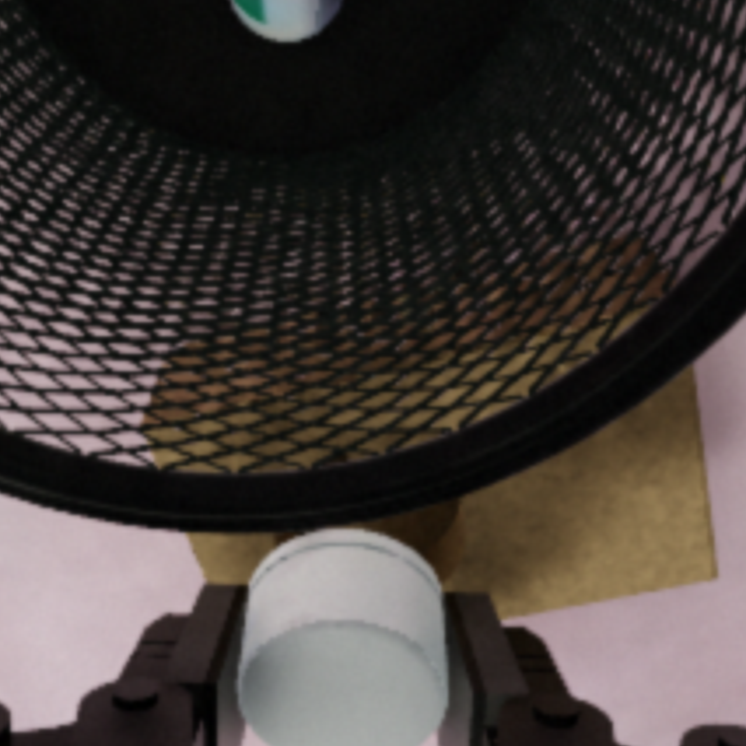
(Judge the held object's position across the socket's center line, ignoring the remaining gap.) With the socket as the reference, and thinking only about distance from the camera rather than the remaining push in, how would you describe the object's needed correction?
Closer to the camera
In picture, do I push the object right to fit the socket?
Yes
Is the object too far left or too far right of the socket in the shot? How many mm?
Left, 3.7 mm
